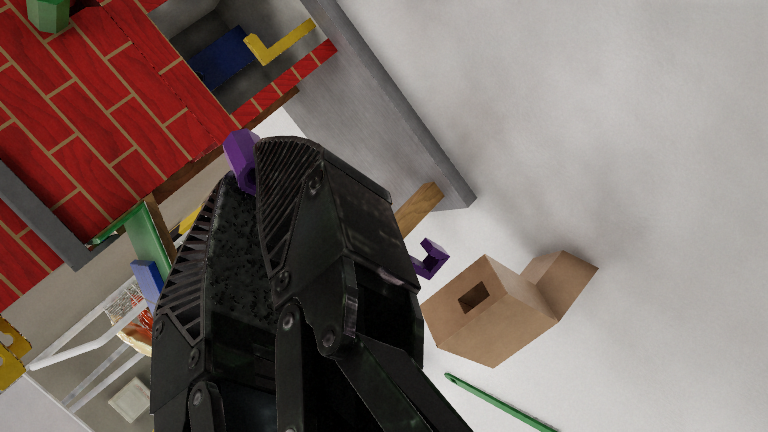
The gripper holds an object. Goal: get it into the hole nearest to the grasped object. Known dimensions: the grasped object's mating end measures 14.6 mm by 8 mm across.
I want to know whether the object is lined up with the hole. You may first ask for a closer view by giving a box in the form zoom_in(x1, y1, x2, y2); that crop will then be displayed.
zoom_in(400, 230, 530, 360)
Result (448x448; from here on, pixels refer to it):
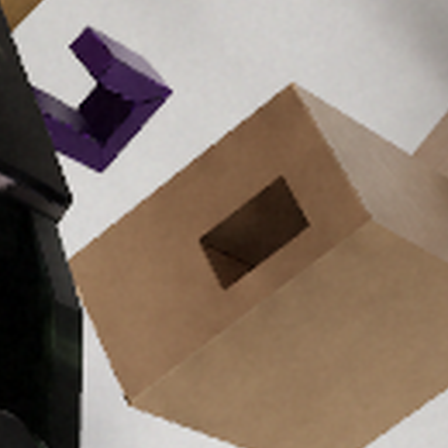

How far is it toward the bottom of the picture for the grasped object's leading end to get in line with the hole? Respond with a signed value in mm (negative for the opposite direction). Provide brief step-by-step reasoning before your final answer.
Leading end at [124, 116], hole at [252, 233]
Gap along the axis ≈ 34.9 mm
Pushed straight in, it lands at [264, 192]
Its miss has a component of 41.2 px toward the top of the picture
Scale that way ≈ 7.07 px/mm
Offset = 41.2 / 7.07 = 5.8 mm
So: 5.8

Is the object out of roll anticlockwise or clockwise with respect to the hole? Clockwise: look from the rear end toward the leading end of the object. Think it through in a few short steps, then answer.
Across its leading end, its midline runs from [88, 158] to [160, 74]
Matched to the hole, that would run from [84, 150] to [164, 82]
So it's rolled about 11° anticlockwise
So: anticlockwise

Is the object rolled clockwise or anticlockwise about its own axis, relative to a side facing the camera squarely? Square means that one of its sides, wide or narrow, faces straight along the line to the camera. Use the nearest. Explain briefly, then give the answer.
Across its leading end, its midline runs from [88, 158] to [160, 74]
Square to the camera, that would run from [97, 165] to [151, 67]
So it's rolled about 17° clockwise
So: clockwise

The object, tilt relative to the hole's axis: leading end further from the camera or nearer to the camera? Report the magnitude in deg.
4° nearer

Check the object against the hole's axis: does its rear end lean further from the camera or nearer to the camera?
further
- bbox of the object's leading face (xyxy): [74, 57, 175, 176]
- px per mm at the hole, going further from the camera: 5.9
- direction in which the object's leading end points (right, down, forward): [0.67, 0.39, 0.63]
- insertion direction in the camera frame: [0.63, 0.36, 0.69]
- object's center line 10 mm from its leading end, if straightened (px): [79, 92]
